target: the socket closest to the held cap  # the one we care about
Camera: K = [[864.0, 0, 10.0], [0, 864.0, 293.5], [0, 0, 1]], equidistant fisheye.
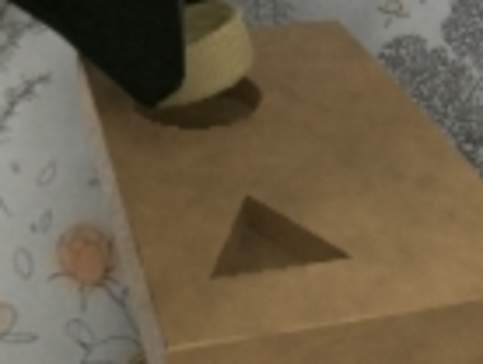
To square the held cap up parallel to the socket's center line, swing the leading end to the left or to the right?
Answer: left

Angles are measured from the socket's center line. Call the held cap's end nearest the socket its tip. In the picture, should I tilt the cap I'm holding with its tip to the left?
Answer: Yes

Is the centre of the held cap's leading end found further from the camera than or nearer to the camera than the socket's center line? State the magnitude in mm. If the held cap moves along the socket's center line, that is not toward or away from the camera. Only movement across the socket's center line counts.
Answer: further, 0.3 mm
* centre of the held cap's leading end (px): x=196, y=78
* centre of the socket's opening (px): x=195, y=95
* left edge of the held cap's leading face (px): x=138, y=96
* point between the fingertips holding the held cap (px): x=211, y=45
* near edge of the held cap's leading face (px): x=195, y=103
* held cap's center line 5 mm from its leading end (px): x=189, y=59
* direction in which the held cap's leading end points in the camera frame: [0.41, 0.76, 0.50]
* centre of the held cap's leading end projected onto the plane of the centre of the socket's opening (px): x=196, y=94
